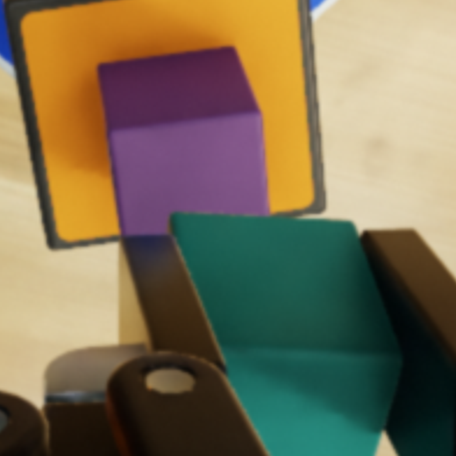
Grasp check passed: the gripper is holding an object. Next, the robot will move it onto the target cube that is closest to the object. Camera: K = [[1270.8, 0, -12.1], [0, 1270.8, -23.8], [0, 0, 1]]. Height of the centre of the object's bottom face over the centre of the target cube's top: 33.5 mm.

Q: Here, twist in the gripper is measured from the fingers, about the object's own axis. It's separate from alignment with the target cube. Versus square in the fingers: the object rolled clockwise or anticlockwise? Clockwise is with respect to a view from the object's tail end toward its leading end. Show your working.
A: Across its leading end, its midline runs from (156, 278) to (337, 287)
Square in the fingers, that would run from (156, 284) to (338, 281)
So it's rolled about 5° clockwise
So: clockwise
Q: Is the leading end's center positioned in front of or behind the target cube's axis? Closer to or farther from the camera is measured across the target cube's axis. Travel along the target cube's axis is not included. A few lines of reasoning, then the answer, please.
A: Leading end at (247, 283), target cube at (191, 188)
Gap along the axis ≈ 33.5 mm
Pushed straight on, it lands at (209, 157)
Its miss has a component of 25.4 px toward the viewer
Scale that way ≈ 5.22 px/mm
Offset = 25.4 / 5.22 = 4.9 mm
So: in front
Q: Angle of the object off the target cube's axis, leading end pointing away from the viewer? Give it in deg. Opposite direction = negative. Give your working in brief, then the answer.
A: If it were straight, the object would be seen about 38° from end-on
It's seen about 44° from end-on
Its tail end leans 44 - 38 = 6° away from the viewer, so its leading end points toward the viewer
So: -6
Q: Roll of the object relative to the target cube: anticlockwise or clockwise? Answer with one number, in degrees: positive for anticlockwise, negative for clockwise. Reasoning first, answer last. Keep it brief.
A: Across its leading end, its midline runs from (156, 278) to (337, 287)
Matched to the target cube, that would run from (156, 293) to (339, 273)
So it's rolled about 12° clockwise
So: -12
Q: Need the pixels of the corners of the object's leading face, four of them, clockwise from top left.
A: (168, 207), (355, 217), (320, 353), (146, 344)
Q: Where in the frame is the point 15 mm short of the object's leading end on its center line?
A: (267, 365)
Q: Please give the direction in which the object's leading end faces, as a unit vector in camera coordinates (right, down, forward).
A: [0.01, -0.49, 0.87]
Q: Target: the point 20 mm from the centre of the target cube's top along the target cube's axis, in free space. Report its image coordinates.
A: (210, 260)
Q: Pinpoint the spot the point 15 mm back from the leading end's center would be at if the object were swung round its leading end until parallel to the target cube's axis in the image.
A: (268, 354)
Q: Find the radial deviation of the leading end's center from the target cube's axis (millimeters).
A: 6.4
